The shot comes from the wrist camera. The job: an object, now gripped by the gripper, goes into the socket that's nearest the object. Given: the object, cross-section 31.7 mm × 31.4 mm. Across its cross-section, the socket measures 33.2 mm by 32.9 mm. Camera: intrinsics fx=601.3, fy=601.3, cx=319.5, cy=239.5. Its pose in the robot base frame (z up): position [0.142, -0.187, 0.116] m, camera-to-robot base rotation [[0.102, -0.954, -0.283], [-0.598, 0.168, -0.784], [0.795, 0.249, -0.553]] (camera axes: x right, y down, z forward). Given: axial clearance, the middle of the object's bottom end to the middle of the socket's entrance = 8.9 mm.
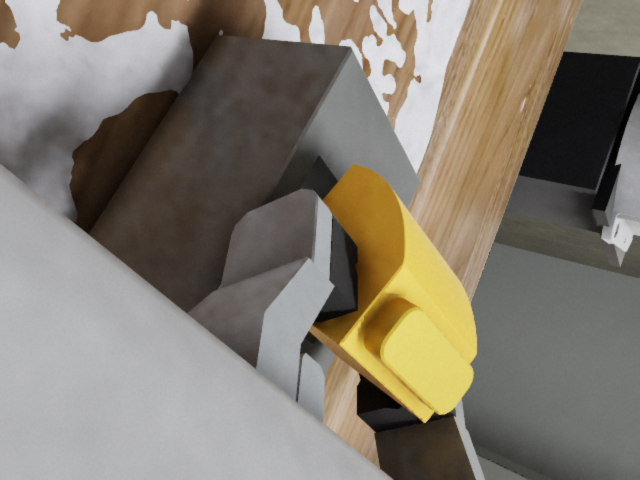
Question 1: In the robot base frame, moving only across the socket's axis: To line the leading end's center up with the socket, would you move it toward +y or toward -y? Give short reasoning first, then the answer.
Move toward the bottom of the picture ≈ 0.1 mm, along [-0.93, 0.37, 0.00]
Move further from the camera ≈ 1.7 mm, along [-0.37, -0.93, 0.00]
y: 0.1 × 0.37 + 1.7 × -0.93 = -1.5 mm
Answer: -y
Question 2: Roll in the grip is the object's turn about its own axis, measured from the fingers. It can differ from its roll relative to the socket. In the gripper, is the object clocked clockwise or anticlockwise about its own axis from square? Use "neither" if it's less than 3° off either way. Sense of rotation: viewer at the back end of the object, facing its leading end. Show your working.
Across its leading end, its midline runs from x=298, y=321 to x=389, y=210
Square in the fingers, that would run from x=297, y=321 to x=390, y=211
So it's rolled about 1° anticlockwise
Answer: neither
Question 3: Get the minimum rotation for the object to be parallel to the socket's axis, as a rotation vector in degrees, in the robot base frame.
[19, 0, 0]
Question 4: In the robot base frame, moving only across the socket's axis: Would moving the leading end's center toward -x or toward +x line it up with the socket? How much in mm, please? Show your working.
Move toward the bottom of the picture ≈ 0.1 mm, along [-0.93, 0.37, 0.00]
Move further from the camera ≈ 1.7 mm, along [-0.37, -0.93, 0.00]
x: 0.1 × -0.93 + 1.7 × -0.37 = -0.7 mm
Answer: 0.7 mm -x
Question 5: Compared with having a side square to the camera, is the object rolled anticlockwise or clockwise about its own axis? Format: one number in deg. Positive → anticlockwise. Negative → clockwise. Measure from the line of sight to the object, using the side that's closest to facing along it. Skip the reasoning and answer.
-14
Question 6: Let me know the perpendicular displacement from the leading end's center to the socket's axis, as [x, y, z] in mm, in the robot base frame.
[-0.7, -1.5, 0.0]
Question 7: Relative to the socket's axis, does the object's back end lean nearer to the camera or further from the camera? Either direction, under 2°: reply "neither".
nearer
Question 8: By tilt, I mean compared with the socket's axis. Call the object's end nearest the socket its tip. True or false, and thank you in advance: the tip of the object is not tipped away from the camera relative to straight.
False
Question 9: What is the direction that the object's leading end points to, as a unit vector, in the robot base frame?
[0.00, -0.32, -0.95]
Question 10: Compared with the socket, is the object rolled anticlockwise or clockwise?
clockwise
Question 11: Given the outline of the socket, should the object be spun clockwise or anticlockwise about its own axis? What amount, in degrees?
4° anticlockwise
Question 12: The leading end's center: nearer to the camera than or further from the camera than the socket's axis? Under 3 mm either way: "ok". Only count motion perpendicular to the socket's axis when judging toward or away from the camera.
ok
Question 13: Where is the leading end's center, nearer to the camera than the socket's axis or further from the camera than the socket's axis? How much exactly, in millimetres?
1.7 mm nearer
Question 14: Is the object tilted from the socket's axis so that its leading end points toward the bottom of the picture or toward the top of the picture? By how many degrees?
7° up
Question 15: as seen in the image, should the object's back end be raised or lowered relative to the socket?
it should be raised.
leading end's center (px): x=344, y=265
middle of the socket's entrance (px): x=316, y=255
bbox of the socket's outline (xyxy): [243, 154, 372, 344]
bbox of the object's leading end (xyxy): [253, 162, 420, 356]
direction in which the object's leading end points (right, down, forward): [-0.56, -0.29, 0.77]
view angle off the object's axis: 42°
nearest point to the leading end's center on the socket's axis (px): x=348, y=266
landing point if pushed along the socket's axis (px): x=312, y=254
